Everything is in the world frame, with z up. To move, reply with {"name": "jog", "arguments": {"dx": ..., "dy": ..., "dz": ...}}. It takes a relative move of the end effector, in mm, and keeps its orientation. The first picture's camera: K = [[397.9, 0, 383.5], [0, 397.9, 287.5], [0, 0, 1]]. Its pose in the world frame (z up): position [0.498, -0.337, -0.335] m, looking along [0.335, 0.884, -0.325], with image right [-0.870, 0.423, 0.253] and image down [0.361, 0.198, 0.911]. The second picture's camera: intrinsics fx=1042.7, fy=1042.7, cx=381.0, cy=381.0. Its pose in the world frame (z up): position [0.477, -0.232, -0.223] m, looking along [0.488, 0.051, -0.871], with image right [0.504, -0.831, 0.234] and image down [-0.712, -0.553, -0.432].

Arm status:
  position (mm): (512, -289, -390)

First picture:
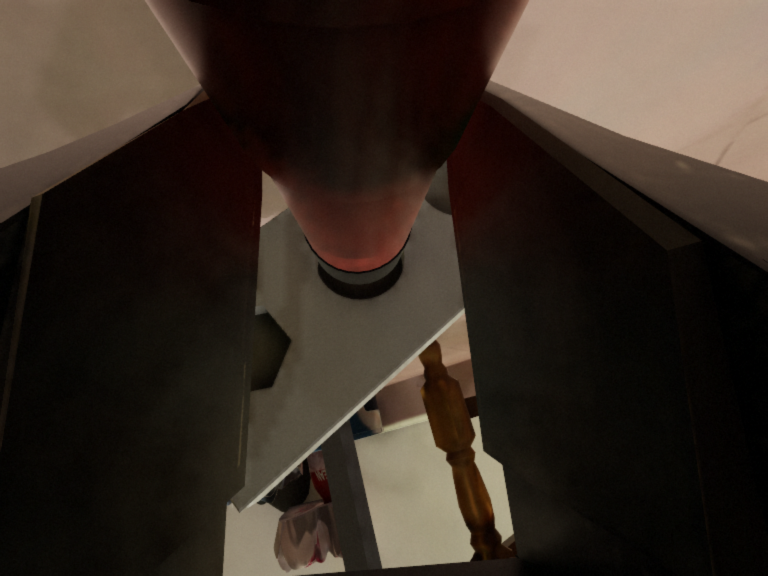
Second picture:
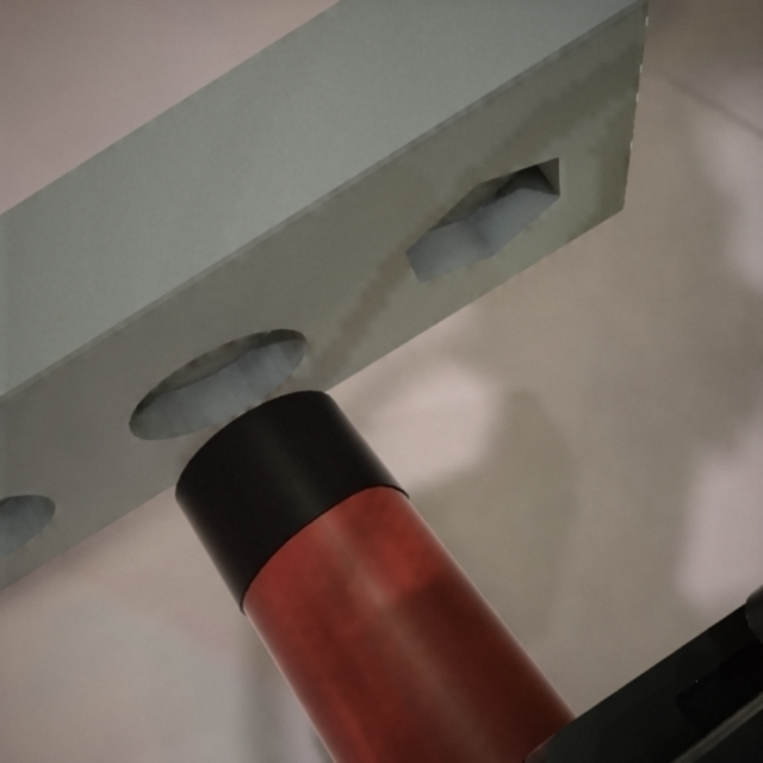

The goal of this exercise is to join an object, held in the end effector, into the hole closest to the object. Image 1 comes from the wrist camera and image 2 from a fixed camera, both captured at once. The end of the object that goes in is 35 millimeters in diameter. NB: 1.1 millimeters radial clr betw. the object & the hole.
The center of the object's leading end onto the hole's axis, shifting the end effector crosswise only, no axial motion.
{"name": "jog", "arguments": {"dx": 0, "dy": 0, "dz": 0}}
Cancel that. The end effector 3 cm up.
{"name": "jog", "arguments": {"dx": 0, "dy": 0, "dz": 30}}
